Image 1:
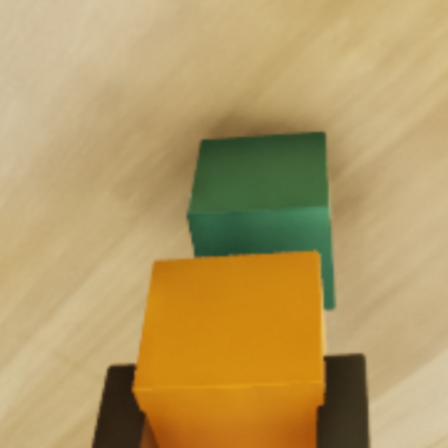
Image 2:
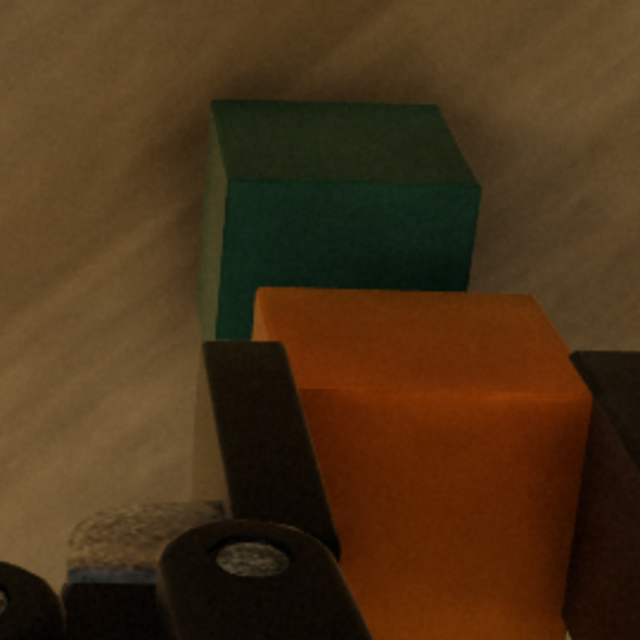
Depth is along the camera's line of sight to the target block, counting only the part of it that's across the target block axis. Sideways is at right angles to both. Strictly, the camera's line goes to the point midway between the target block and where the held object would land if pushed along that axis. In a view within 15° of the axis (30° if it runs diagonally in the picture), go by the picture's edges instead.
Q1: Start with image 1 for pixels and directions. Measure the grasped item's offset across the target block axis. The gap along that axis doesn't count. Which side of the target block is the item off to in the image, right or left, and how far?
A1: Left, 2.9 mm
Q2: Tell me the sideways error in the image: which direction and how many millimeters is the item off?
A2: Left, 2.9 mm
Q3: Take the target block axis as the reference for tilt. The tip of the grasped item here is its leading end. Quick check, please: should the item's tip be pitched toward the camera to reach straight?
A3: No
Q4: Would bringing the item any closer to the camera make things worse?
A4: Yes
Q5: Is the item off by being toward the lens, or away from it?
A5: Toward the lens, 4.5 mm.
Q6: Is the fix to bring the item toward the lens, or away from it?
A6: Away from the lens, 4.5 mm.
